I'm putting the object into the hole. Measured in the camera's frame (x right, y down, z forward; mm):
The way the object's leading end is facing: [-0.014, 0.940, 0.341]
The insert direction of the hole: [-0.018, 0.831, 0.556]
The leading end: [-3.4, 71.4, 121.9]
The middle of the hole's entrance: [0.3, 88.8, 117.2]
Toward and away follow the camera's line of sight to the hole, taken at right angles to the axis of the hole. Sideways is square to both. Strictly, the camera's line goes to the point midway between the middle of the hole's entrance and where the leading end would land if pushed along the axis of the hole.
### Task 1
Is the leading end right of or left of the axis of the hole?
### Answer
left

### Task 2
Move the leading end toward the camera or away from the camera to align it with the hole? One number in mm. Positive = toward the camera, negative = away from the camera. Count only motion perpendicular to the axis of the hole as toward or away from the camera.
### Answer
13.5

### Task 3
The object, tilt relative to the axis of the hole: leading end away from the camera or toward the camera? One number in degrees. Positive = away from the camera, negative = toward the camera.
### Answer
-14

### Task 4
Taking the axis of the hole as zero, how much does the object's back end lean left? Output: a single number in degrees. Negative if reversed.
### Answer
0
